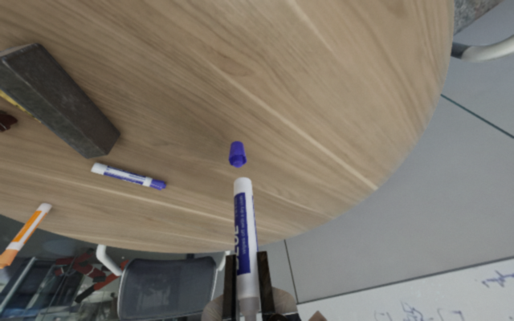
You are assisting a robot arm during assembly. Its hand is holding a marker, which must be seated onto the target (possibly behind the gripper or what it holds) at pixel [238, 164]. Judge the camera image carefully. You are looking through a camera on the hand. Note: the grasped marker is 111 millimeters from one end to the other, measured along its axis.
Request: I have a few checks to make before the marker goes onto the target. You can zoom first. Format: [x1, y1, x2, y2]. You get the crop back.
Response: [190, 120, 290, 220]
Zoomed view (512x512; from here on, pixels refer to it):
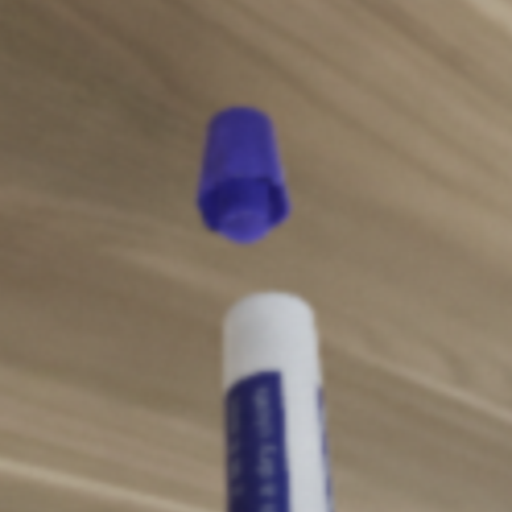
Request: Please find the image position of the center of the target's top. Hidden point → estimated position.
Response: [245, 228]
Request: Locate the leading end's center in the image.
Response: [269, 320]
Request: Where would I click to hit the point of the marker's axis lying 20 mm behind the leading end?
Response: [274, 410]
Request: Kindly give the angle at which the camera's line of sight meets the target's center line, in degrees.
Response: 48
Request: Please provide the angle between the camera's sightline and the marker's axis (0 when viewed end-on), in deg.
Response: 52
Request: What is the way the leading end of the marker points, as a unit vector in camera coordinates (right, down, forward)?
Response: [-0.10, -0.71, 0.70]
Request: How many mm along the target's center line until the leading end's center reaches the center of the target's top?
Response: 19 mm
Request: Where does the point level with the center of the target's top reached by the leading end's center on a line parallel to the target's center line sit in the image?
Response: [264, 247]
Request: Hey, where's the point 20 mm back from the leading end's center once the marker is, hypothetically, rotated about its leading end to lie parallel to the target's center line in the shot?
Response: [275, 411]
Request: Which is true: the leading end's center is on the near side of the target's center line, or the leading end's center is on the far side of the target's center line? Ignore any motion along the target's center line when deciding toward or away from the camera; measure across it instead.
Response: Far side
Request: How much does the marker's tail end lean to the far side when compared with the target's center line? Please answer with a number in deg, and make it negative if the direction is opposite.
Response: -1
